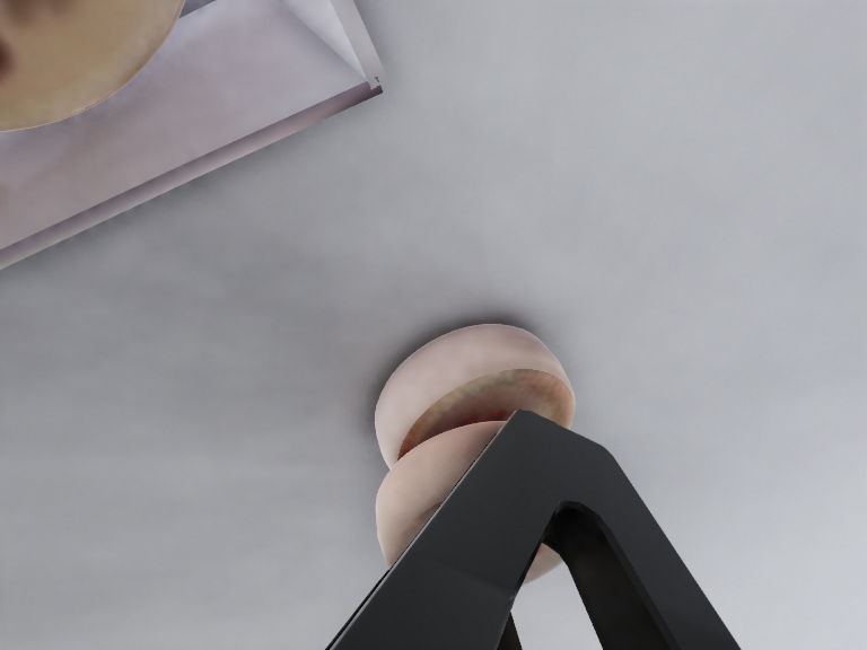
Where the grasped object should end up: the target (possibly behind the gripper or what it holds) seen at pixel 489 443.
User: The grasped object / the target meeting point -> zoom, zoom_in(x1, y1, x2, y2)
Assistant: zoom_in(270, 290, 630, 650)
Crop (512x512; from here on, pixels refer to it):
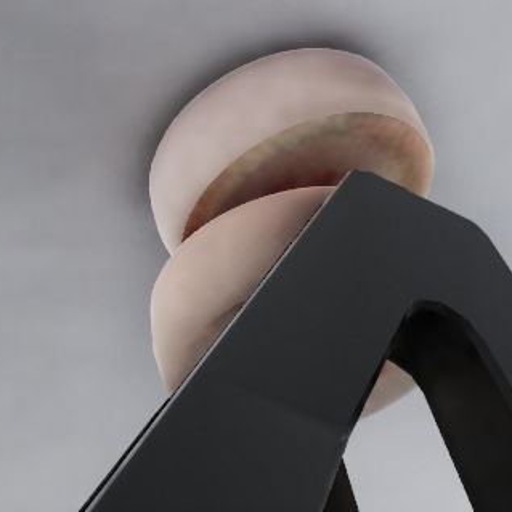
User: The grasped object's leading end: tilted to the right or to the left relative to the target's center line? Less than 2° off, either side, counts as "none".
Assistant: right
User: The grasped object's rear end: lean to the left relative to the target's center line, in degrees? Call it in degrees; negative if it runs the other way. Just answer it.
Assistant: 8
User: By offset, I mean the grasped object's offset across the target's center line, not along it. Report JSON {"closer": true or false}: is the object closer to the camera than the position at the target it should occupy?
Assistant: {"closer": false}
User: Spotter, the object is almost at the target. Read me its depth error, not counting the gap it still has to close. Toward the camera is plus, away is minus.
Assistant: -1.5 mm
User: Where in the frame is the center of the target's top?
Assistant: (312, 218)
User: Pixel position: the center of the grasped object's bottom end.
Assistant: (289, 272)
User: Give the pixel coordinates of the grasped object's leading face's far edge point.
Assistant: (326, 340)
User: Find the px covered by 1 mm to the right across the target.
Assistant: 10.9
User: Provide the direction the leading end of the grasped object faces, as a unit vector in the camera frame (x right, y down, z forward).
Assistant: [-0.21, -0.68, 0.70]
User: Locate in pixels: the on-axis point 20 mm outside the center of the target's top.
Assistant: (410, 397)
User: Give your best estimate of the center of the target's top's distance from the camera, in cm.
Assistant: 11.7 cm
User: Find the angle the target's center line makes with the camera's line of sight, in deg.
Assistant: 55
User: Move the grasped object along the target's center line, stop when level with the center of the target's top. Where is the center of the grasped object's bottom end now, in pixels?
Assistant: (277, 248)
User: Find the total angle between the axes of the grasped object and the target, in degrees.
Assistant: 9
